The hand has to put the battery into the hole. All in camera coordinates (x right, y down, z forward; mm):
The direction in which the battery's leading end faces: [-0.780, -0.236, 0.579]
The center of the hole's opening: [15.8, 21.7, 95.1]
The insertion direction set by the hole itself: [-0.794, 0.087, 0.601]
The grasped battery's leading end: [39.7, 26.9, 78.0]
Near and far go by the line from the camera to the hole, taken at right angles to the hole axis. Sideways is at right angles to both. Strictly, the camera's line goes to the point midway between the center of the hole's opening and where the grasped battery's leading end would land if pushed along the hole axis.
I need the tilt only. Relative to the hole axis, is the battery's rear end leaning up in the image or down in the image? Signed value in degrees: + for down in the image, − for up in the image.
17.9
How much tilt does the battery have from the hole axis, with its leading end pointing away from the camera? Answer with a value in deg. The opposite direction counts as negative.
-5.2
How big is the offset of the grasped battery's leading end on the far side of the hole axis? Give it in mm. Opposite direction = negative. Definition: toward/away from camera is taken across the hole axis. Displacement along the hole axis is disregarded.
2.6
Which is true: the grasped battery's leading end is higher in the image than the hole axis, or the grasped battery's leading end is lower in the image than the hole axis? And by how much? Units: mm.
7.2 mm lower
